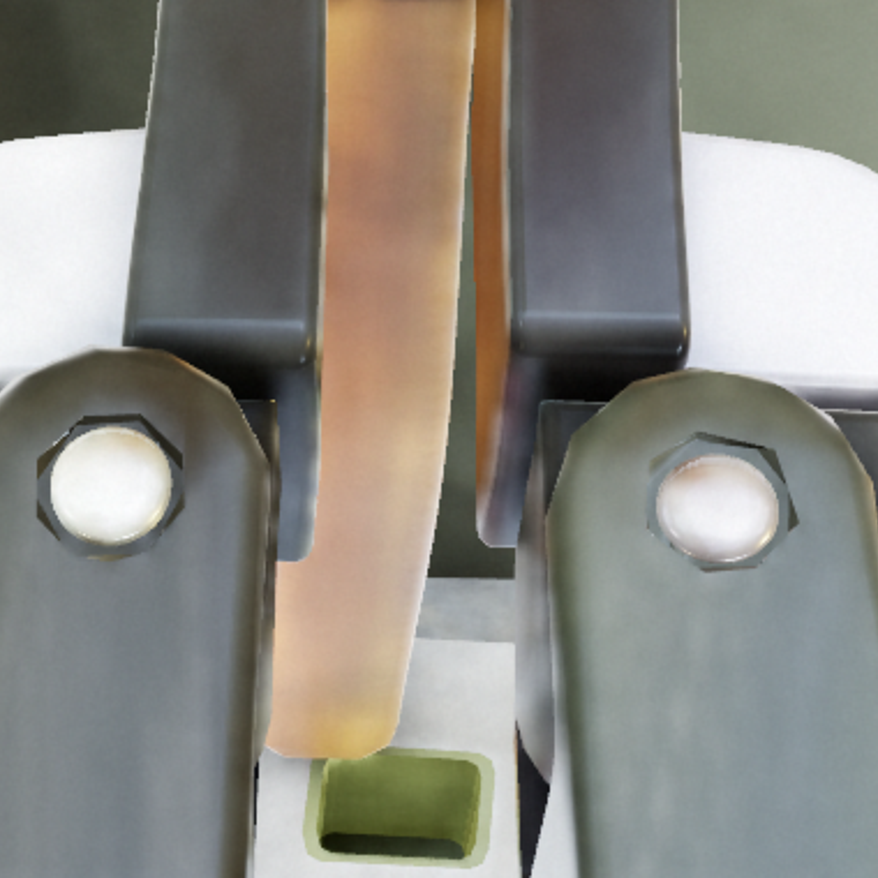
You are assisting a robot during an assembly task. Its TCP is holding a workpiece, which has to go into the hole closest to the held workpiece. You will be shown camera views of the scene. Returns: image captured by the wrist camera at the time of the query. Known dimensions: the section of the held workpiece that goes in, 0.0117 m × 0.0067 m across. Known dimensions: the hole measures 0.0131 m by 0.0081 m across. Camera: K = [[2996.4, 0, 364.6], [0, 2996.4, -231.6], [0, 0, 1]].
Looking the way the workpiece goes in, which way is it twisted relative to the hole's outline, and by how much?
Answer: Counterclockwise, 2°
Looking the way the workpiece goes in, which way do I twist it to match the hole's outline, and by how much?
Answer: Clockwise, 2°
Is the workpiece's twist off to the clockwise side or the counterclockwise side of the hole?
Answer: counterclockwise
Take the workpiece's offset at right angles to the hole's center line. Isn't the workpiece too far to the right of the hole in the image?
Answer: No
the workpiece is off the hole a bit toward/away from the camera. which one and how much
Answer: away, 5.2 mm
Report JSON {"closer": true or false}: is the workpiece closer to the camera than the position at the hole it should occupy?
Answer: {"closer": false}
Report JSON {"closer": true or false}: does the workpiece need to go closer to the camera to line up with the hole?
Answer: {"closer": true}
